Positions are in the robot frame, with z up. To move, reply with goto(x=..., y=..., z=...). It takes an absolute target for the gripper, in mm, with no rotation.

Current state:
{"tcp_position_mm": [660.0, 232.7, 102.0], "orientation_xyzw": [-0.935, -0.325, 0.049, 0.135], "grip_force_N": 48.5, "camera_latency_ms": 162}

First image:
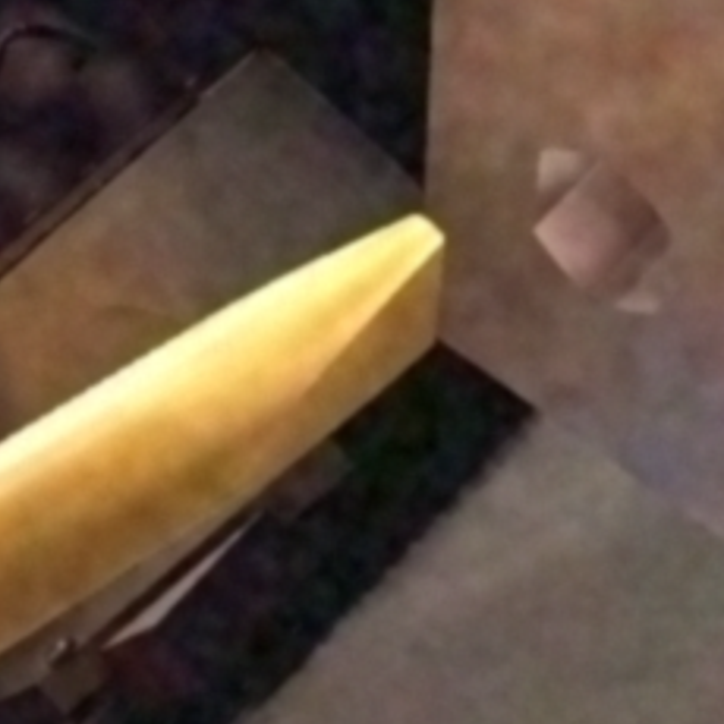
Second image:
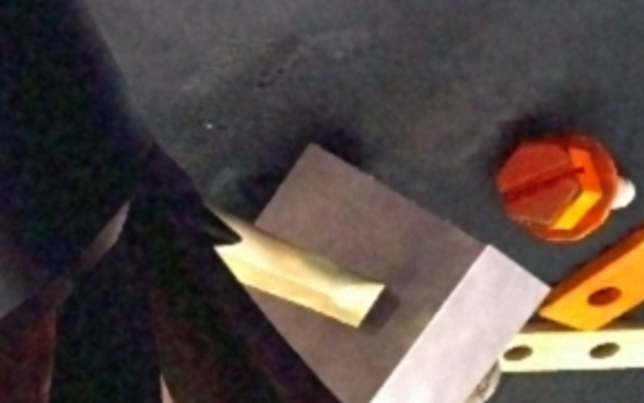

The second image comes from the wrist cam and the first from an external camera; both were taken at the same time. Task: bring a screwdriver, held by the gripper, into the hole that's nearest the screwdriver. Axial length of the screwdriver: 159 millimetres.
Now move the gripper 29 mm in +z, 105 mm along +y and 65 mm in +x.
goto(x=725.0, y=337.7, z=131.0)
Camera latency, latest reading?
162 ms
